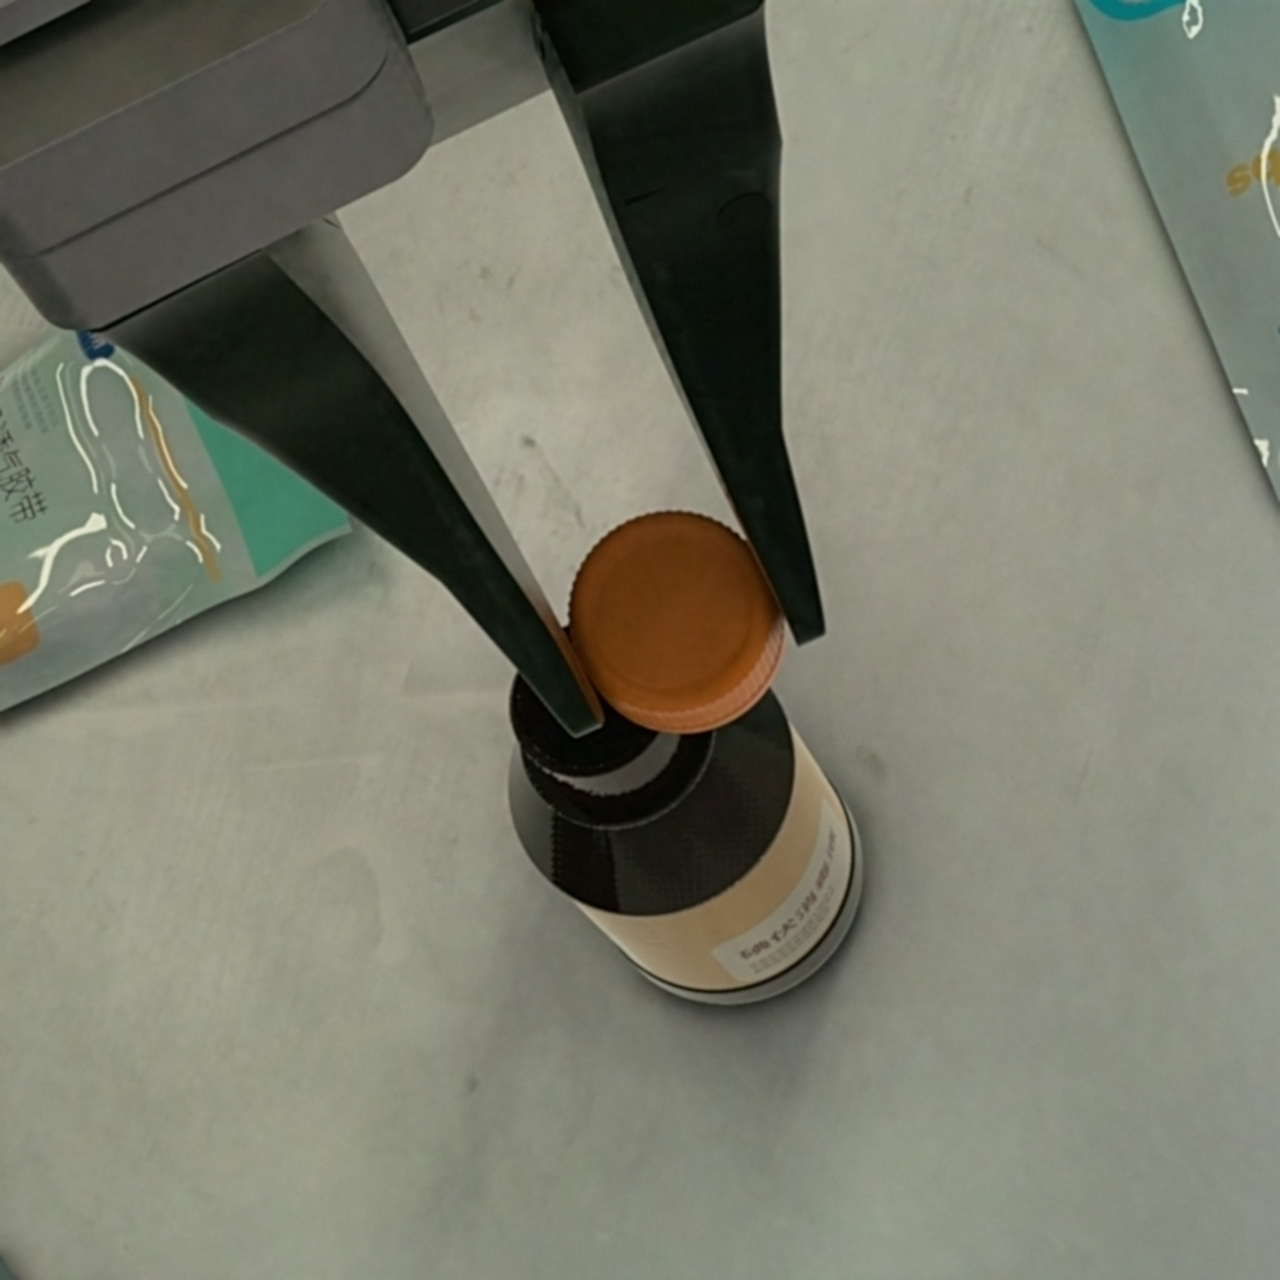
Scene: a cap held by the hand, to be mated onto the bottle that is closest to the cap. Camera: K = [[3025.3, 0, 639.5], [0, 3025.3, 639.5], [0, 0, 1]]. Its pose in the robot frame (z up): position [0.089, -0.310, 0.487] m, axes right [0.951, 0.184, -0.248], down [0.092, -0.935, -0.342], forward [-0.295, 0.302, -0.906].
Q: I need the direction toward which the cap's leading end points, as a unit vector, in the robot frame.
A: [-0.14, 0.16, -0.98]
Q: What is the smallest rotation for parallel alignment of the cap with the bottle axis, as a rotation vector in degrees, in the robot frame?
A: [-9, -8, 0]
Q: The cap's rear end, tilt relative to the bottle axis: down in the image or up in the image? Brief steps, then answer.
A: Leading end at (683, 631)
10 mm back along its center line: (674, 618)
If it were straight, that would be at (666, 606)
The difference has a component of 12.1 px down in the image
At about 6.76 px/mm, that's 12.1 / 6.76 = 1.8 mm
Its rear end leans asin(1.8 / 10) = 10° that way, so its leading end points up in the image
Answer: down
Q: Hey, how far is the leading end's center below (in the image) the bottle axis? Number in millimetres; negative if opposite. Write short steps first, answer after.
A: Leading end at (683, 631), bottle at (588, 697)
Gap along the axis ≈ 3.0 mm
Pushed straight on, it lands at (688, 638)
Its miss has a component of 50.3 px up in the image
Scale that way ≈ 6.61 px/mm
Offset = 50.3 / 6.61 = 7.6 mm
Answer: -7.6
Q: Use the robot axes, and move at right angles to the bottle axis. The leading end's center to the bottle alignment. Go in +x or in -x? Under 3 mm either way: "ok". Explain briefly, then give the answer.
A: Move right ≈ -14.6 mm, along [0.98, 0.19, 0.00]
Move down in the image ≈ 7.6 mm, along [0.19, -0.98, 0.00]
x: -14.6 × 0.98 + 7.6 × 0.19 = -12.9 mm
Answer: -x
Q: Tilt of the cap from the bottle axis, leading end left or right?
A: left
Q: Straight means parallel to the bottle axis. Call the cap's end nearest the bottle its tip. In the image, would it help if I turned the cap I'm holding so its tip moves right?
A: Yes
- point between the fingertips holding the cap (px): (698, 677)
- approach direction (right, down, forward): [0.25, 0.34, 0.91]
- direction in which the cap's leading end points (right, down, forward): [0.13, 0.18, 0.98]
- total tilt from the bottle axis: 12°
